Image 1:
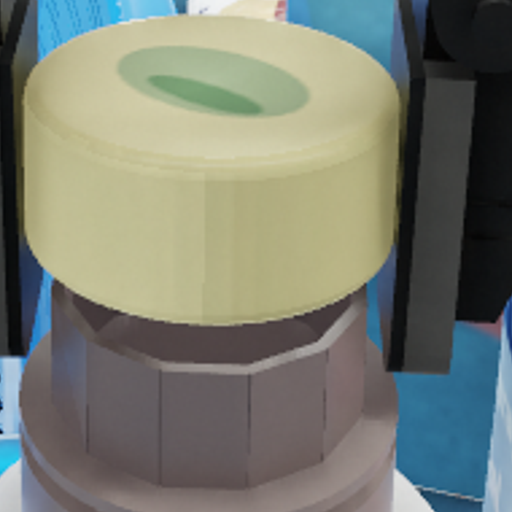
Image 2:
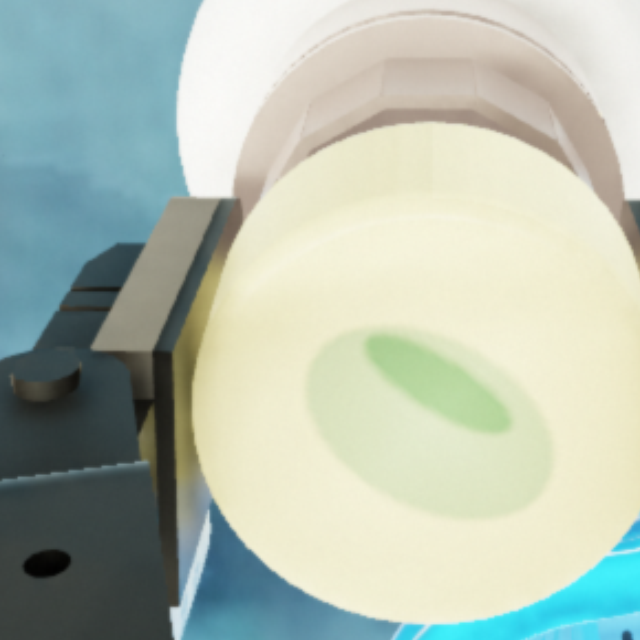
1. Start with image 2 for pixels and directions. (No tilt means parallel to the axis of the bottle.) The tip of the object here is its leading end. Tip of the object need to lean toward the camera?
No
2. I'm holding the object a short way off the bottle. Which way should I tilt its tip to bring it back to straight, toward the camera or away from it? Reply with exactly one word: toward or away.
away
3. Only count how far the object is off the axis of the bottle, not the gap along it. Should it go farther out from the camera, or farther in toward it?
Farther in toward the camera, 4.2 mm.
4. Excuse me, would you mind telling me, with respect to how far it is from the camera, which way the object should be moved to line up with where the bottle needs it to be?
Nearer the camera
